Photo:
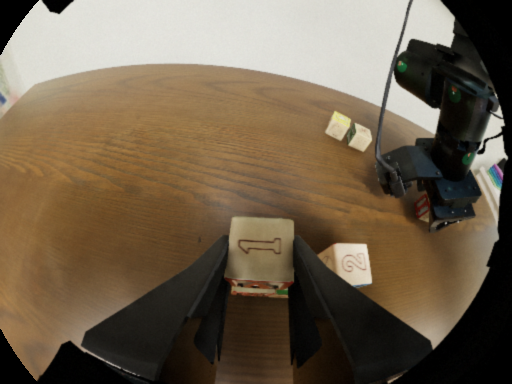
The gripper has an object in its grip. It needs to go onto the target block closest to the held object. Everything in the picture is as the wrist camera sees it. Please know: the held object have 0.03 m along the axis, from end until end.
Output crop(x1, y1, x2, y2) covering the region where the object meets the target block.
crop(200, 210, 310, 320)
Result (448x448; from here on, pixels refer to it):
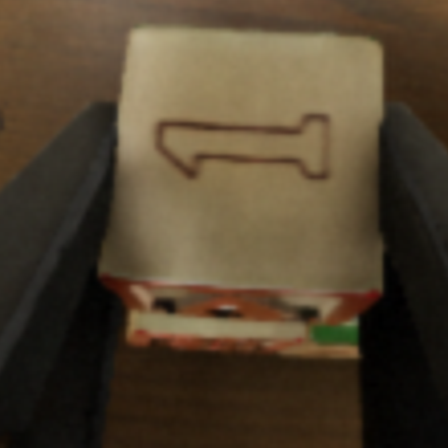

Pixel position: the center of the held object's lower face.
[244, 216]

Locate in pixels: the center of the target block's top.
[225, 255]

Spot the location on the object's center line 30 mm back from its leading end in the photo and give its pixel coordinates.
[249, 153]

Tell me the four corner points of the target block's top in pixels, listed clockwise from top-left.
[149, 166], [306, 180], [305, 342], [137, 333]

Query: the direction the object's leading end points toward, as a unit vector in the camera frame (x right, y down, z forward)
[0.00, 0.55, 0.83]

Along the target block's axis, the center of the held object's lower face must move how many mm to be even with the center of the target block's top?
Hard to tell from nearly end-on: roughly 21 to 37 mm. A side view would settle it.

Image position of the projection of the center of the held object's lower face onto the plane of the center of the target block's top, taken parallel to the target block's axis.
[213, 254]

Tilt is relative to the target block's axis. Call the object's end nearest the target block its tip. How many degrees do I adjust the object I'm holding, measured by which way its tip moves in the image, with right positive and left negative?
-10°

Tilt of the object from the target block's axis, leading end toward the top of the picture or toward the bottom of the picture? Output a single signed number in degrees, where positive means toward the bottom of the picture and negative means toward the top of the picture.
0

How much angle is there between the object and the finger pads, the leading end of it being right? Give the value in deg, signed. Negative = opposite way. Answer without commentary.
0

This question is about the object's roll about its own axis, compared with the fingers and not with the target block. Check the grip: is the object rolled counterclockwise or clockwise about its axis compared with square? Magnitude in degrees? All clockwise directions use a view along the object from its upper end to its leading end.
clockwise, 2 degrees
